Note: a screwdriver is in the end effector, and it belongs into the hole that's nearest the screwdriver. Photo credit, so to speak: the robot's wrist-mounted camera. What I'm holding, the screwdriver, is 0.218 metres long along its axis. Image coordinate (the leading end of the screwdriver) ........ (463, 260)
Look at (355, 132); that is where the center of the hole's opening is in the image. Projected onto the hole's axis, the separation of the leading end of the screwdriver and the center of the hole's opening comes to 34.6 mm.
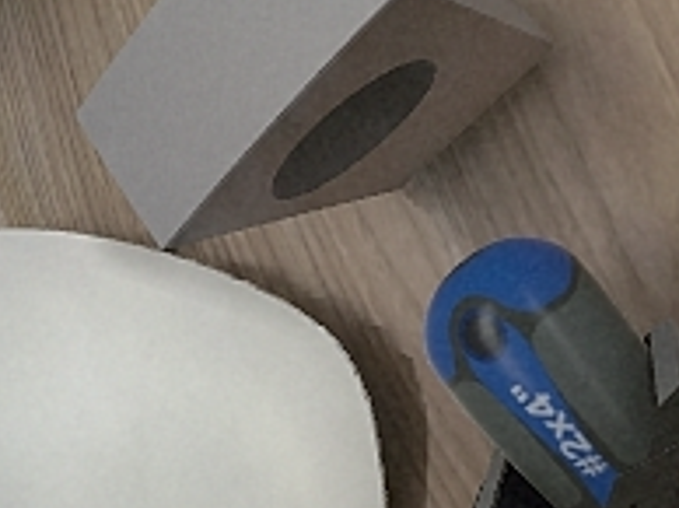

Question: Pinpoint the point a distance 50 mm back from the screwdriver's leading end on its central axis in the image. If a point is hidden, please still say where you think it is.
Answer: (615, 449)
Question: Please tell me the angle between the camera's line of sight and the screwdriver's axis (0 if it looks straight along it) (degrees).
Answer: 85 deg
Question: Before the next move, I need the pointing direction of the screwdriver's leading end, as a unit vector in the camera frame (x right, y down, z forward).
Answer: [-0.62, -0.77, 0.11]
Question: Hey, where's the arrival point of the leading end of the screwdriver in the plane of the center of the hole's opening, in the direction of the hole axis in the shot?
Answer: (359, 133)
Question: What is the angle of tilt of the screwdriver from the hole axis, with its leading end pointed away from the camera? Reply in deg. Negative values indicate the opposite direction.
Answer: 2
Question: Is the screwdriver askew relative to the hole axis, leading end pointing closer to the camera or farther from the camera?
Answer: farther
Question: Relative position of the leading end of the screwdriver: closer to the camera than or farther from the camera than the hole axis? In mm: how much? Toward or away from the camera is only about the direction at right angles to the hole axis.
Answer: Hard to tell from this view: probably between 5.0 mm closer and 7.0 mm farther. I'd look again from closer, or from another side.
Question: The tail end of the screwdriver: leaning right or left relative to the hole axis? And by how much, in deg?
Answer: left, 1 deg
